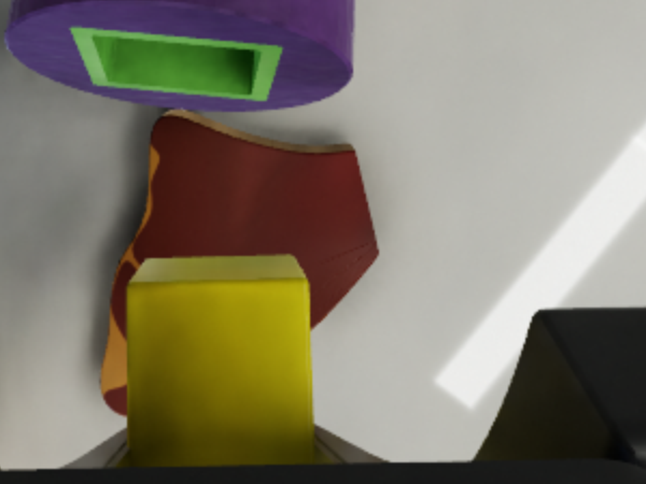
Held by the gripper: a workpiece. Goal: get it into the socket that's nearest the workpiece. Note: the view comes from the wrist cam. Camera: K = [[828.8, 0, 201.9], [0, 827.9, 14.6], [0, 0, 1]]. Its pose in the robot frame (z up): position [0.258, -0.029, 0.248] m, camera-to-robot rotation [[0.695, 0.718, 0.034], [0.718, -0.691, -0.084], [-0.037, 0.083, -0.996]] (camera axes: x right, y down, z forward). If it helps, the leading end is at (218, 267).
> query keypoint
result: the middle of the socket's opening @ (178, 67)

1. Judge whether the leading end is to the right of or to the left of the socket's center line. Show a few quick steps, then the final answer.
Leading end at (218, 267), socket at (178, 67)
Gap along the axis ≈ 36.1 mm
Pushed straight in, it lands at (235, 70)
Its miss has a component of 57.0 px to the right
Scale that way ≈ 5.22 px/mm
Offset = 57.0 / 5.22 = 10.9 mm
Final answer: Right

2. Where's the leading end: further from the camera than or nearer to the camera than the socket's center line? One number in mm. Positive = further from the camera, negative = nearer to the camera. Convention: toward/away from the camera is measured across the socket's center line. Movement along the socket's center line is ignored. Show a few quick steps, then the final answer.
Leading end at (218, 267), socket at (178, 67)
Gap along the axis ≈ 36.1 mm
Pushed straight in, it lands at (235, 70)
Its miss has a component of 3.0 px nearer to the camera
Scale that way ≈ 1.52 px/mm
Offset = 3.0 / 1.52 = 2.0 mm
Final answer: -2.0

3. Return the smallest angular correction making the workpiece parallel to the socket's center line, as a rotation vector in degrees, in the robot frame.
[-7, -10, -6]

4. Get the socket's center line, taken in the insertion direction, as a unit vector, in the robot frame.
[-0.59, 0.68, -0.43]

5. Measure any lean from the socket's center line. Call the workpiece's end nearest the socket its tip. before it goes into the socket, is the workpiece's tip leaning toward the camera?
yes

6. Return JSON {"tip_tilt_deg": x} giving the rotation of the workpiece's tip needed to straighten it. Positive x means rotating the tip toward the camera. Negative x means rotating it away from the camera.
{"tip_tilt_deg": -12}

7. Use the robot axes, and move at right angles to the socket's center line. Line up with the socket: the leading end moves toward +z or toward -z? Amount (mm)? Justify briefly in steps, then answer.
Move to the right ≈ -10.9 mm, along [0.76, 0.65, -0.02]
Move further from the camera ≈ 2.0 mm, along [0.27, -0.34, -0.90]
z: -10.9 × -0.02 + 2.0 × -0.9 = -1.6 mm
Final answer: 1.6 mm -z

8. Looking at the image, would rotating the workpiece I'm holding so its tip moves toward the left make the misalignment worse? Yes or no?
Yes

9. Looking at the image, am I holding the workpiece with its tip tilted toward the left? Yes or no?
Yes

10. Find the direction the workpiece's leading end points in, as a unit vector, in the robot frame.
[-0.72, 0.65, -0.24]

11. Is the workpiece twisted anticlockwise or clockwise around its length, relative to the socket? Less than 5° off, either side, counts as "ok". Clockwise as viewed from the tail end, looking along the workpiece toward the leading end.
ok

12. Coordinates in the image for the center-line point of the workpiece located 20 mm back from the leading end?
(222, 387)

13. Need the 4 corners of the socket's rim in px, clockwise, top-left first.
(91, 34), (262, 50), (251, 95), (107, 82)

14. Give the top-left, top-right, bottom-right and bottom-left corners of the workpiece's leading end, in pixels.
(144, 258), (294, 254), (308, 278), (125, 282)

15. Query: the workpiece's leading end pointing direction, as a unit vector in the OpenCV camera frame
[-0.03, -0.99, 0.16]

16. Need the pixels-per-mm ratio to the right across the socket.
5.2

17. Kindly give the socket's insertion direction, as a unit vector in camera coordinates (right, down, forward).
[0.09, -0.93, 0.35]

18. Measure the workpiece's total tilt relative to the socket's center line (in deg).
14
